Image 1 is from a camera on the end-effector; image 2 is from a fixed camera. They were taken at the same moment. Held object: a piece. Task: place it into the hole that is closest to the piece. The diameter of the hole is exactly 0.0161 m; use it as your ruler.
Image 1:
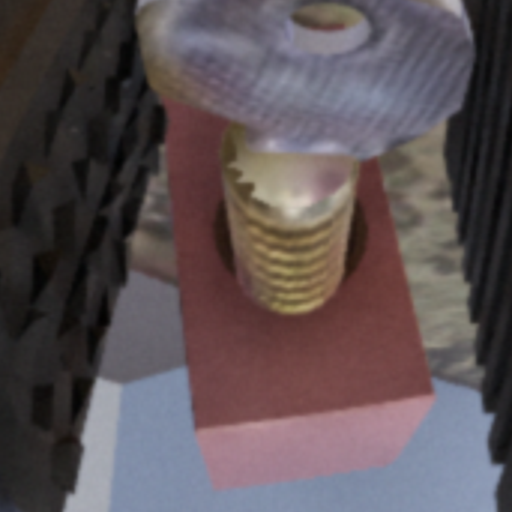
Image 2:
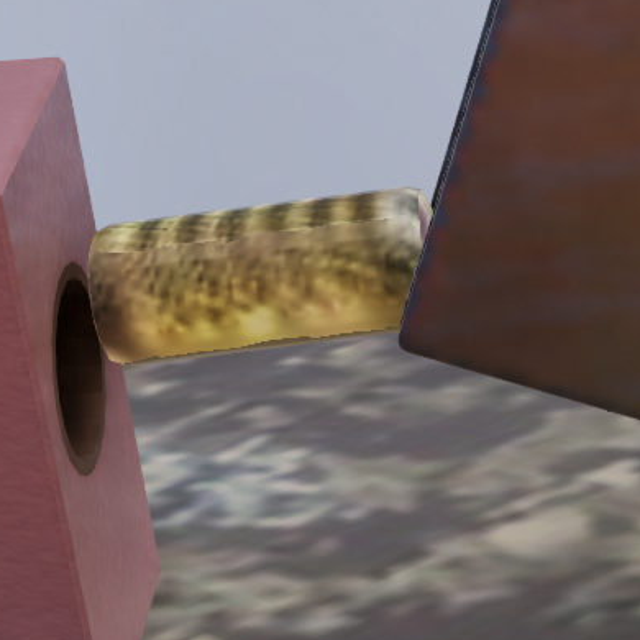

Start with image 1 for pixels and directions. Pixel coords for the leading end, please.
(289, 267)

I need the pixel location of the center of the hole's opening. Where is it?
(290, 228)

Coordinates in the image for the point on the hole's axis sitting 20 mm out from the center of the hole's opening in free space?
(295, 140)

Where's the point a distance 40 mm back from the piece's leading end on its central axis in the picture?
(290, 77)

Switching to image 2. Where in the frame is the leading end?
(100, 297)

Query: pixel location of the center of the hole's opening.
(79, 369)

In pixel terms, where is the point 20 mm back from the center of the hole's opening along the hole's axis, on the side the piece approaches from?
(304, 355)

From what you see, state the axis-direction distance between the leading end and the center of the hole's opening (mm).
2.7 mm

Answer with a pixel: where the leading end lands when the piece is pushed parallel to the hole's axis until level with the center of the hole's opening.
(70, 299)

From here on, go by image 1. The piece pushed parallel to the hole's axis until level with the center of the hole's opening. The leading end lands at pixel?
(288, 276)

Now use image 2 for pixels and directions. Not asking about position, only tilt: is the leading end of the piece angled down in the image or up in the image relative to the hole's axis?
Down

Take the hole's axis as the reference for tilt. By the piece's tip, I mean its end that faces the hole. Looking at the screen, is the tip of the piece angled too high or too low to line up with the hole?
Too low

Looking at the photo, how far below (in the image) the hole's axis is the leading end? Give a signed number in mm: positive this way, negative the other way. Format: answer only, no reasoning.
-6.1

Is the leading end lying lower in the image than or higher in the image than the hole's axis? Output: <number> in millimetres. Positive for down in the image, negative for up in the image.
-6.1

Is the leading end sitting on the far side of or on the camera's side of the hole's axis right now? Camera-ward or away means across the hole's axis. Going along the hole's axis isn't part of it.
Camera's side

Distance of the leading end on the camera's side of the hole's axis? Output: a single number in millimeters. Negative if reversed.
+1.9

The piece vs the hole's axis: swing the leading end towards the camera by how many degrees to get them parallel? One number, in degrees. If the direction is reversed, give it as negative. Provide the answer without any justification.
0

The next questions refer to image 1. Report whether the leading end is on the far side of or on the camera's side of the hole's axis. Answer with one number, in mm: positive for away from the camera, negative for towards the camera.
-6.4
